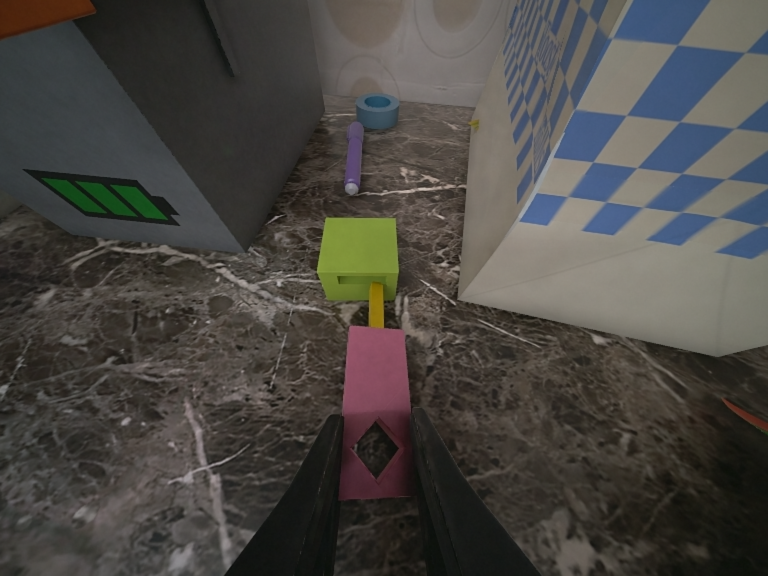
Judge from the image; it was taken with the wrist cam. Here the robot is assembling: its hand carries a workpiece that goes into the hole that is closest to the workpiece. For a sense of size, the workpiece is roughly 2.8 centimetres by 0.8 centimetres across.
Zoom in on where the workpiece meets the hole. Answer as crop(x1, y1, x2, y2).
crop(240, 260, 520, 540)
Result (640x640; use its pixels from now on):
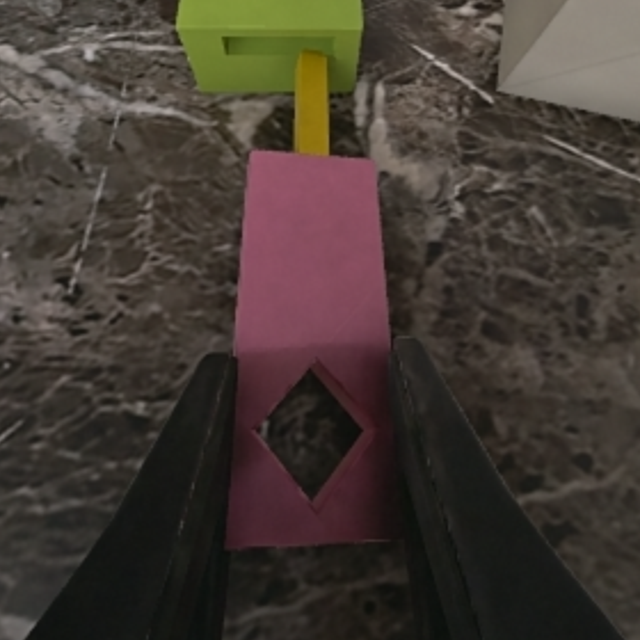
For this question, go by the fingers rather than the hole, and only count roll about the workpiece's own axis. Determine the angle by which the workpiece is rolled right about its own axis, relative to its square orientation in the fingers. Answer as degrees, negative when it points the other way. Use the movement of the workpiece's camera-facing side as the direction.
12
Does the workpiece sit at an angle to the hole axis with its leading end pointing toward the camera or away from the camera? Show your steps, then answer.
If it were straight, the workpiece would be seen about 57° from end-on
It's seen about 52° from end-on
Its rear end leans 57 - 52 = 5° toward the camera, so its leading end points away from the camera
Answer: away
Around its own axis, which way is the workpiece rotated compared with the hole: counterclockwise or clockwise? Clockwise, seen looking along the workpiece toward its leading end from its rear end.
clockwise
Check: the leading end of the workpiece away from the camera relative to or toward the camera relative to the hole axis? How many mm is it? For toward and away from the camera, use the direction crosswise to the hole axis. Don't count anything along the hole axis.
away, 2.3 mm
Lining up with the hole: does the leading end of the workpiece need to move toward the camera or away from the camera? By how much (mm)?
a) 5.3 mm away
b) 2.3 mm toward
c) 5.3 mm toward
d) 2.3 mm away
b
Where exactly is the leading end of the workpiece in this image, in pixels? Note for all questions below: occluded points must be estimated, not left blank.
[310, 54]
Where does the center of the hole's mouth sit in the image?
[279, 46]
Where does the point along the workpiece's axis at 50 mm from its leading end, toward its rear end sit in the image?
[311, 246]
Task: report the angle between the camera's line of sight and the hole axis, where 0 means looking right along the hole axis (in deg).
57°
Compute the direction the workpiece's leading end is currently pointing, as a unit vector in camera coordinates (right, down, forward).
[-0.02, -0.80, 0.61]
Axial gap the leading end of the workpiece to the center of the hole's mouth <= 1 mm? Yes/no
yes
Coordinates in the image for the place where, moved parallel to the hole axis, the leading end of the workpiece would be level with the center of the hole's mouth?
[310, 52]
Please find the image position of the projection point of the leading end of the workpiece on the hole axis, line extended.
[279, 49]
